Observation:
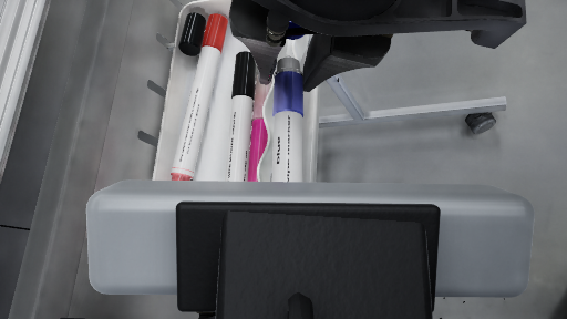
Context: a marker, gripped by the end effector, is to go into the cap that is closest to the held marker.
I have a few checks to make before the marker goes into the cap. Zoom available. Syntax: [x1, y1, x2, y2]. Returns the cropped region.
[190, 0, 370, 180]
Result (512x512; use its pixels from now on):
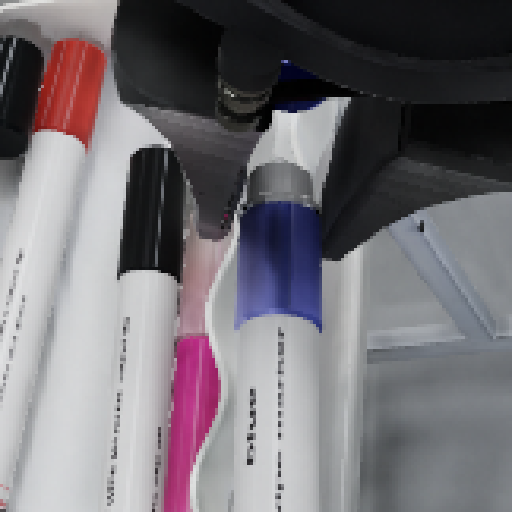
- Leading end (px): [280, 159]
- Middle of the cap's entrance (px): [289, 88]
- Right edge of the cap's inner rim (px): [323, 92]
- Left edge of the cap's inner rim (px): [255, 84]
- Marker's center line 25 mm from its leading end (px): [278, 268]
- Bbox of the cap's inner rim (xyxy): [256, 63, 323, 111]
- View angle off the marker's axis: 58°
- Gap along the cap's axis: 22.0 mm
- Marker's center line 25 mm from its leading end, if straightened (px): [268, 259]
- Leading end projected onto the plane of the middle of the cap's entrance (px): [289, 77]
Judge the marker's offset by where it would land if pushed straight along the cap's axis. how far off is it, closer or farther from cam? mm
closer, 3.1 mm
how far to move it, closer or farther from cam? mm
farther, 3.1 mm
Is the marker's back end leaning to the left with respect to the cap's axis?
No
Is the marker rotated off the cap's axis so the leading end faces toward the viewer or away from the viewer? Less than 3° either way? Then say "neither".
Toward
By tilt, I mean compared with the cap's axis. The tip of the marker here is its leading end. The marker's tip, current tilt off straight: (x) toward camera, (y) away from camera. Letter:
x
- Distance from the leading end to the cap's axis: 3.1 mm
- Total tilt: 9°
